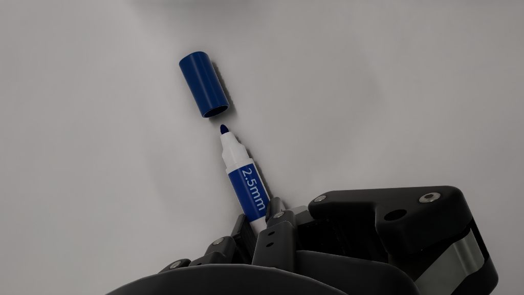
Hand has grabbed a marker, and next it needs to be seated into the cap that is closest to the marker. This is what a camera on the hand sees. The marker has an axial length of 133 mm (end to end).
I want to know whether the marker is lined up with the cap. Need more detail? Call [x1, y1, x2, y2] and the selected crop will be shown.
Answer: [190, 80, 290, 180]
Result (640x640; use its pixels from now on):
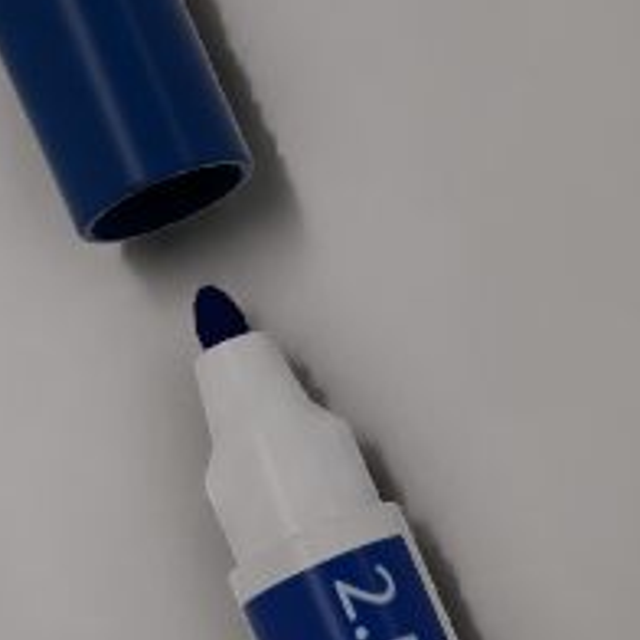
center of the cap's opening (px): [167, 202]
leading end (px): [203, 286]
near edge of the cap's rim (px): [158, 182]
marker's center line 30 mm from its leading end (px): [341, 605]
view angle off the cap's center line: 74.9°
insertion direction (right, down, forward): [-0.41, -0.91, 0.11]
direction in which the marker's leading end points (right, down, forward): [-0.40, -0.90, 0.15]
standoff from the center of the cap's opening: 7.3 mm
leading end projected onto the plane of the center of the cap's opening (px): [170, 210]

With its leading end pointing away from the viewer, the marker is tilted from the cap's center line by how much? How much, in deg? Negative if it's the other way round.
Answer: +2.4

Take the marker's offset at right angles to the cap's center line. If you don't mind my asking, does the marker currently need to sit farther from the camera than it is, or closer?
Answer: closer

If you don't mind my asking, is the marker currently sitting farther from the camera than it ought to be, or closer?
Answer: farther

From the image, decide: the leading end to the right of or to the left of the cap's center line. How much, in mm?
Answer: 0.0 mm

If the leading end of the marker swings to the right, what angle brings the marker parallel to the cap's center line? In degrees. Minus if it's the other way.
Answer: -0.2
